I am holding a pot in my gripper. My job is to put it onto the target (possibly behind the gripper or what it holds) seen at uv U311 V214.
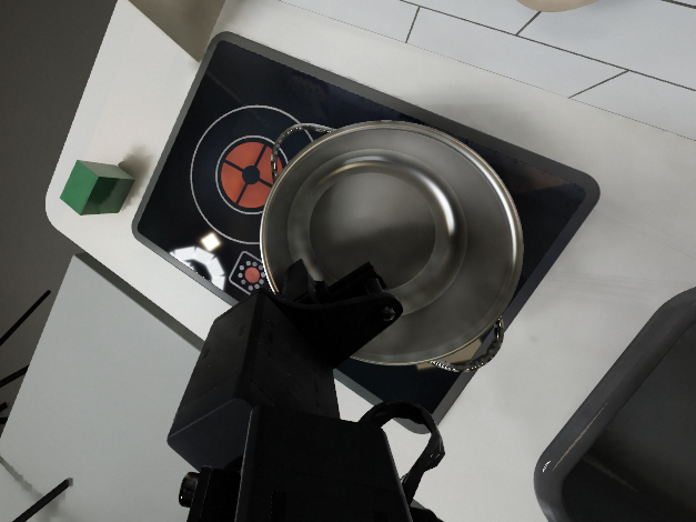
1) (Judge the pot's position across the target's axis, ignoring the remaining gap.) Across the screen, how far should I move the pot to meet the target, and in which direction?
39 mm to the left

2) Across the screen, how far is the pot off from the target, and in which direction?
39 mm to the right

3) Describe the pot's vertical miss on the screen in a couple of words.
Too far down
